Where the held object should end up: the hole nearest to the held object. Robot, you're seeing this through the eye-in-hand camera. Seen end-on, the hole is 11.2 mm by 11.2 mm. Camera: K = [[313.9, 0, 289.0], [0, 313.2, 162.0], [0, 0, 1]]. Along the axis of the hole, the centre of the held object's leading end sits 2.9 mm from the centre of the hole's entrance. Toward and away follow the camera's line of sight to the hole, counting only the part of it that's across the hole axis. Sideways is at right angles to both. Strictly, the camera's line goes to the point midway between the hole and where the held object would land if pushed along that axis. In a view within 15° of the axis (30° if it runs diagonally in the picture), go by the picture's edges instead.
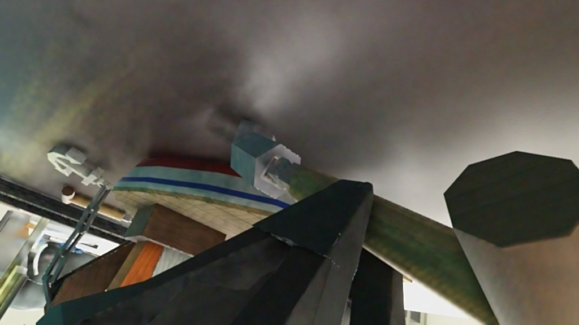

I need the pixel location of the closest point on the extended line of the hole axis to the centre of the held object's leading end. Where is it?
[280, 173]
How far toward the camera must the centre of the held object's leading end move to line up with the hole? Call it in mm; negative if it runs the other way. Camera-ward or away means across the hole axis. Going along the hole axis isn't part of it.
-2
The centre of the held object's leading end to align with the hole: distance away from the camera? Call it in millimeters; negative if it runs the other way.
2
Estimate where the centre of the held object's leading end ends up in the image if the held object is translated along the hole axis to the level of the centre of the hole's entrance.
[274, 168]
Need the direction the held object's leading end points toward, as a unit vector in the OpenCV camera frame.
[-0.46, -0.21, 0.86]
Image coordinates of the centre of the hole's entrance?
[277, 171]
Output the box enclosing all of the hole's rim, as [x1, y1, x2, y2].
[262, 156, 292, 186]
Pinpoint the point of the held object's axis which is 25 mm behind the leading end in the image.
[303, 184]
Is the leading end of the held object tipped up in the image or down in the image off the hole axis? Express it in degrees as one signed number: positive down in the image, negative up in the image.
1
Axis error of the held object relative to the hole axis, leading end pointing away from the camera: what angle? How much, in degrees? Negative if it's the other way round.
-1
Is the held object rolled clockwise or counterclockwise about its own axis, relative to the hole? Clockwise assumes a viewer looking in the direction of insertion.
Clockwise
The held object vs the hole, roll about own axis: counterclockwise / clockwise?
Clockwise
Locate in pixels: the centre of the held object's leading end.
[277, 169]
